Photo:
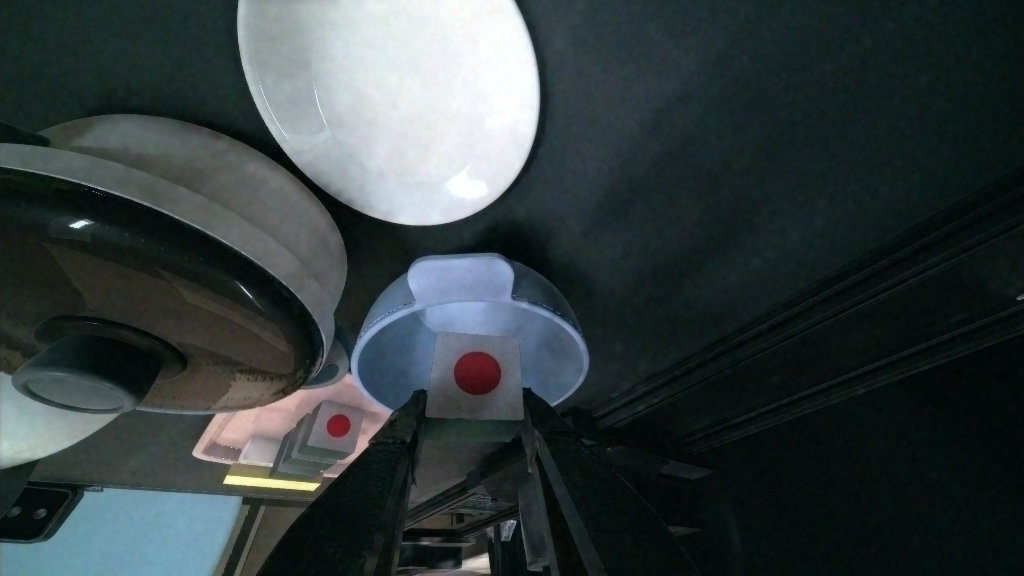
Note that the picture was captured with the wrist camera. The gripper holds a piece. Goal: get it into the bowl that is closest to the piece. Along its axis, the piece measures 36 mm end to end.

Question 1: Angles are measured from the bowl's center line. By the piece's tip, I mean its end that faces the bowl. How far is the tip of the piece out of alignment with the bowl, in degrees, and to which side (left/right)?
2 degrees, right
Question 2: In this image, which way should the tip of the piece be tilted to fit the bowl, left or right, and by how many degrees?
Left, 2 degrees
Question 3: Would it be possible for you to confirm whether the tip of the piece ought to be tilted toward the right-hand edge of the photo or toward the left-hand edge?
It ought to be tilted toward the left-hand edge.
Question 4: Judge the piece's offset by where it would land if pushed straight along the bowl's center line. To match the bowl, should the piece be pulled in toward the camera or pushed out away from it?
Pushed out
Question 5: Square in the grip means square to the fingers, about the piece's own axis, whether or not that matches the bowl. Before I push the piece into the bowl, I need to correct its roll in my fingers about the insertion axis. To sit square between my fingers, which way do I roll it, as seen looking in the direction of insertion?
Counterclockwise
